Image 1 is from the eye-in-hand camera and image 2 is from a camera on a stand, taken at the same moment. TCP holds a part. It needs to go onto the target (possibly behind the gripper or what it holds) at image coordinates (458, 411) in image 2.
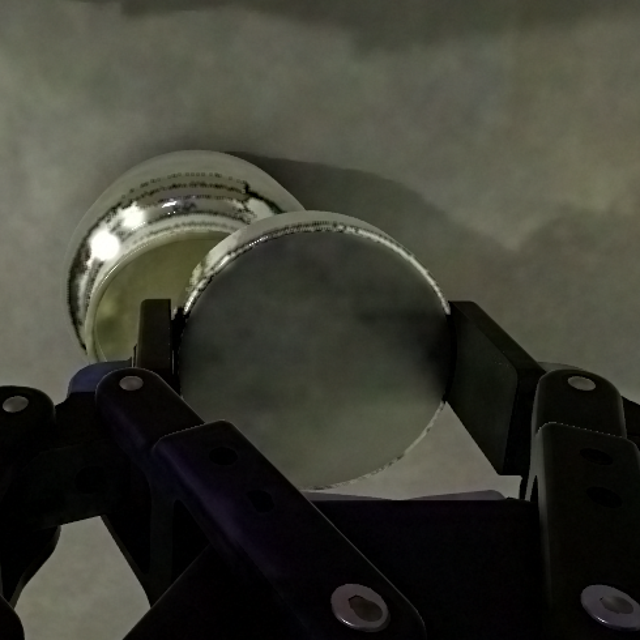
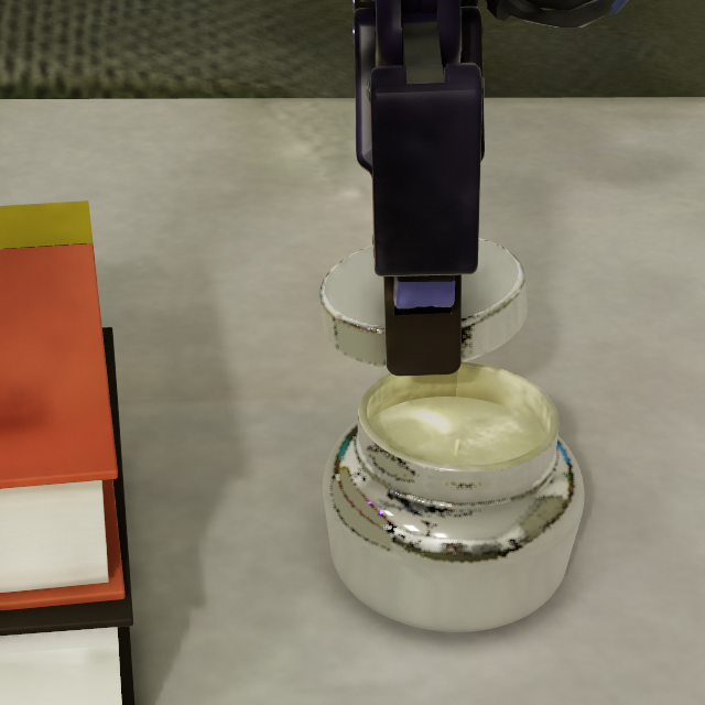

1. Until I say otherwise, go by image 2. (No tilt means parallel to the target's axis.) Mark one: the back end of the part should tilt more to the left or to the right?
right

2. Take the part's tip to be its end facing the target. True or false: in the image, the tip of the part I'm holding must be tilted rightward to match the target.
False

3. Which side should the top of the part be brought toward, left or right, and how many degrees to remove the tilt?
Right, 8°

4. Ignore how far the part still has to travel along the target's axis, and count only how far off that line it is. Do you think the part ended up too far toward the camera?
No

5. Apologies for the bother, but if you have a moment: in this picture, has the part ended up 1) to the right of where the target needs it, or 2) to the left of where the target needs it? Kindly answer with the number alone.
2
